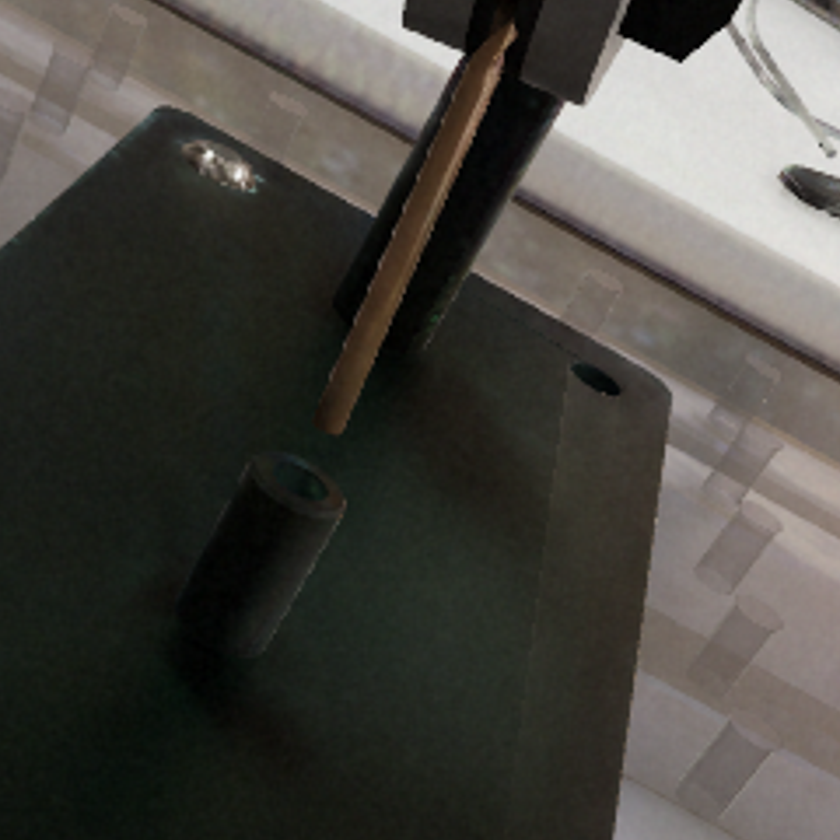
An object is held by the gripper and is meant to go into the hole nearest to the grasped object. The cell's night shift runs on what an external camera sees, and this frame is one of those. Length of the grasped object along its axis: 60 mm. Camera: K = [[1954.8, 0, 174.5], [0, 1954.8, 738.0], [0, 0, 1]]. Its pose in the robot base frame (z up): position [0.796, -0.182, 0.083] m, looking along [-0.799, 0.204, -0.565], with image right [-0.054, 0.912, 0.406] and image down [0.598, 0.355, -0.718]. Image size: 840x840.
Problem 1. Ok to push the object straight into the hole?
No. Tilt the object's upper end 5° right and 14° towards the camera, pivoting on its leading end. Shift the object 6 mm towards the camera. Then guide it straight in.

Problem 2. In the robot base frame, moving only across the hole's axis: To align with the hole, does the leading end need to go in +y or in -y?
-y

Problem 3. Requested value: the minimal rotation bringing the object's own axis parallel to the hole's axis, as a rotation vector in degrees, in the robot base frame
[-2, 14, 0]

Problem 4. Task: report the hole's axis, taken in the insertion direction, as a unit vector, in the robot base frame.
[0.00, 0.00, -1.00]
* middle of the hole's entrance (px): (300, 481)
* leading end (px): (325, 428)
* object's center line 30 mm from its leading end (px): (496, 41)
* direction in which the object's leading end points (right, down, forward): [-0.38, 0.86, 0.35]
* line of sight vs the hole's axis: 64°
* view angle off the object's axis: 79°
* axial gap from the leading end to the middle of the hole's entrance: 2 mm
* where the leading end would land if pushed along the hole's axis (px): (315, 447)
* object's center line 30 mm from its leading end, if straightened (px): (525, 69)
